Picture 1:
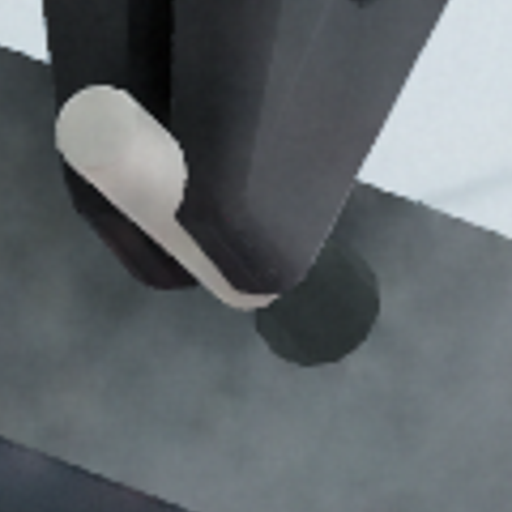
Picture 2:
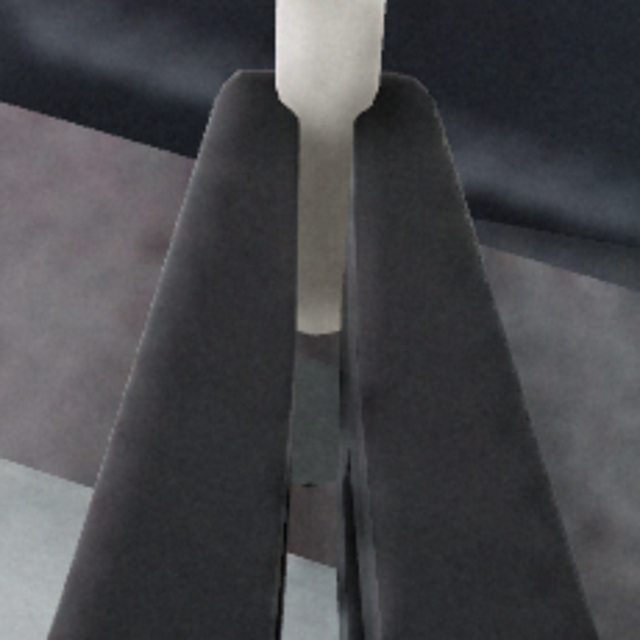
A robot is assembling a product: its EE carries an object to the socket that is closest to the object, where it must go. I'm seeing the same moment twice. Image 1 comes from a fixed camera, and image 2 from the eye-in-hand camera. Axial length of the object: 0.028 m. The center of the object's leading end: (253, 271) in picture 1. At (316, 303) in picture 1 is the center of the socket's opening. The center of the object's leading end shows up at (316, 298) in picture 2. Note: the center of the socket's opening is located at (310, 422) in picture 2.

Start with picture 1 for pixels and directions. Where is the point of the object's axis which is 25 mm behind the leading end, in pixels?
(113, 142)
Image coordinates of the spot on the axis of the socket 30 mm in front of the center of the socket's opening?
(162, 137)
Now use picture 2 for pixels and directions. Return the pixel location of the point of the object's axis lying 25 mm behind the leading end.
(330, 16)
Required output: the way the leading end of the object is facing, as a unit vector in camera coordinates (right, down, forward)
[-0.01, 0.64, 0.77]
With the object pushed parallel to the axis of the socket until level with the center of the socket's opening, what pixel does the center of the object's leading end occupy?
(314, 394)
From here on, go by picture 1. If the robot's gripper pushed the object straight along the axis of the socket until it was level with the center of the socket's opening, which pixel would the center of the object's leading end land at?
(309, 330)
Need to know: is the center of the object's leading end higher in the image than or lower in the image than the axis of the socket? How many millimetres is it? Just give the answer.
Lower, 2 mm
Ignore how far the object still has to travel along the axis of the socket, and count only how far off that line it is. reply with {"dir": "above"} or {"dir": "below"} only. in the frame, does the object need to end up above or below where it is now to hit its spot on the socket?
{"dir": "above"}
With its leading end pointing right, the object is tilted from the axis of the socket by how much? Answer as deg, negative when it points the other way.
1
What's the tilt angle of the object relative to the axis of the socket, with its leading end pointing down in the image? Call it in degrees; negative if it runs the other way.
-1
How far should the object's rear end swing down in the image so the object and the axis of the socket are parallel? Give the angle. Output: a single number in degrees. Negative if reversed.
-1
